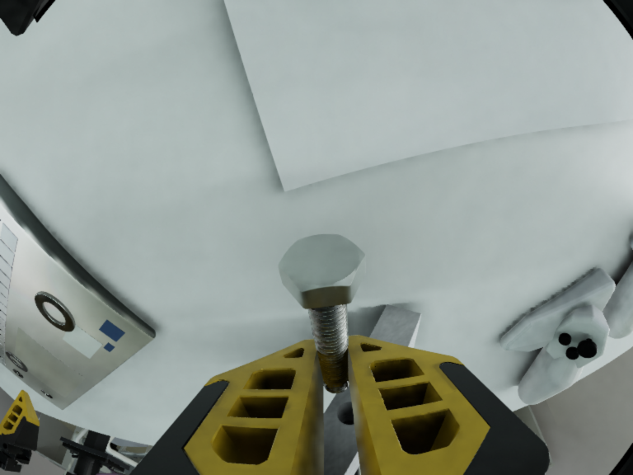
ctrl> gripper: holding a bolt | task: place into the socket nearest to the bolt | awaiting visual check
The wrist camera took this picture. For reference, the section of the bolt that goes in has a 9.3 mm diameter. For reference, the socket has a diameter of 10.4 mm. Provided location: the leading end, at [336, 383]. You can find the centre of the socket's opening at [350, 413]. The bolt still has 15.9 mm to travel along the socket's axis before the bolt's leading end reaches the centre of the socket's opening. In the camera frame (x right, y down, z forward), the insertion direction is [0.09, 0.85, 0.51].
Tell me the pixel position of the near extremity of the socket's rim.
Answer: [350, 424]
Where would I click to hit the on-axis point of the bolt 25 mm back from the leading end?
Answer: [332, 349]
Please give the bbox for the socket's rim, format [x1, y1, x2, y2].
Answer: [336, 401, 363, 424]
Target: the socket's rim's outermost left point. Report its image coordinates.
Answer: [336, 413]
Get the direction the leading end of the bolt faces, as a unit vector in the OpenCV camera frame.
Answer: [0.10, 0.79, 0.61]
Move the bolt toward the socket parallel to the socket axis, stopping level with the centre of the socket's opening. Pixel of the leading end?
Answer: [338, 402]
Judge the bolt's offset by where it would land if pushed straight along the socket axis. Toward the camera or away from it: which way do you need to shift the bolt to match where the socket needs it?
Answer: Toward
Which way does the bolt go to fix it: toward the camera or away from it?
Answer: Toward the camera, 5.3 mm.
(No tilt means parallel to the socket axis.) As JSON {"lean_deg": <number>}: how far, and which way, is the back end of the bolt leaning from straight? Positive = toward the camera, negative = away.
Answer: {"lean_deg": 7}
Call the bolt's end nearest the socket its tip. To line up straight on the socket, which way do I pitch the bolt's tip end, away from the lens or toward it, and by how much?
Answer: Toward the lens, 7°
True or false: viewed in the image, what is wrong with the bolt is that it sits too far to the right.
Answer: False
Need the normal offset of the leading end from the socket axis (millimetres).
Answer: 7.0
